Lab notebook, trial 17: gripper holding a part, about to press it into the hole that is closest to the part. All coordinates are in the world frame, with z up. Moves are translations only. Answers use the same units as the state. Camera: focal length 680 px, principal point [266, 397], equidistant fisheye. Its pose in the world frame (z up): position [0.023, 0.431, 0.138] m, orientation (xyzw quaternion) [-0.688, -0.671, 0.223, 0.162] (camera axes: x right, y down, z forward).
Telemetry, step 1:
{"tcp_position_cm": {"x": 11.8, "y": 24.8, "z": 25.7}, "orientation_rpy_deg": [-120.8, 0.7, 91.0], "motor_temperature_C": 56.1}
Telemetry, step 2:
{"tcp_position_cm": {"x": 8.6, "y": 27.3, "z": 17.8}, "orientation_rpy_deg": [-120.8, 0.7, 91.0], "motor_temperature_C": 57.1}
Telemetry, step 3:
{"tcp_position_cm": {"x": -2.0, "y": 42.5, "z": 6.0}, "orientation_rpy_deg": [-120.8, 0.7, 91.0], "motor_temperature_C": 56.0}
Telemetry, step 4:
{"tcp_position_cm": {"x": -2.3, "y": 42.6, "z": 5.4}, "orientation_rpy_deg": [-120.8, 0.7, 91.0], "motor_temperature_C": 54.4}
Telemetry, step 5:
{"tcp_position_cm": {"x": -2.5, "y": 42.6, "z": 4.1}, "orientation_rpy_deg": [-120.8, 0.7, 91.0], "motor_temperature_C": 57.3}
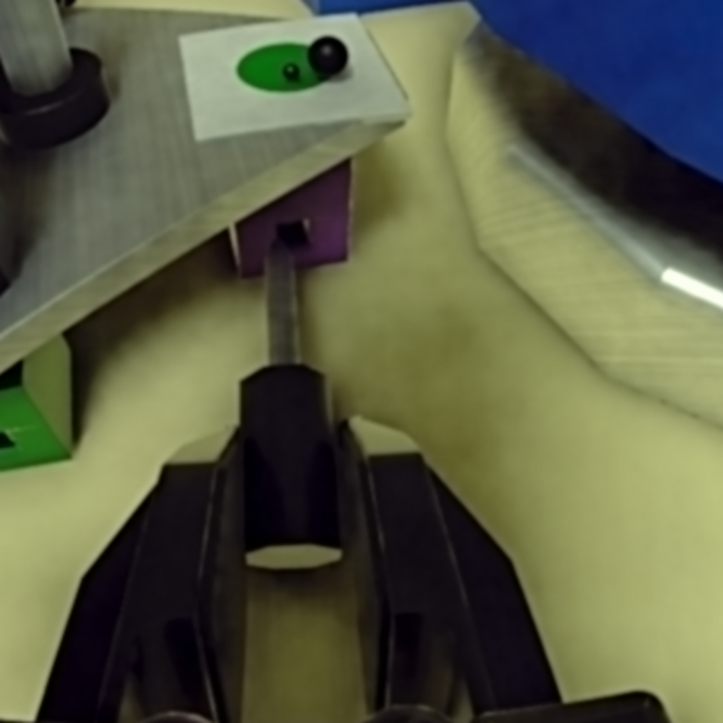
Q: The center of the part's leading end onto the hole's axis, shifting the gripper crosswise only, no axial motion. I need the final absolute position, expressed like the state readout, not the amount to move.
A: {"x": -2.6, "y": 42.9, "z": 3.8}
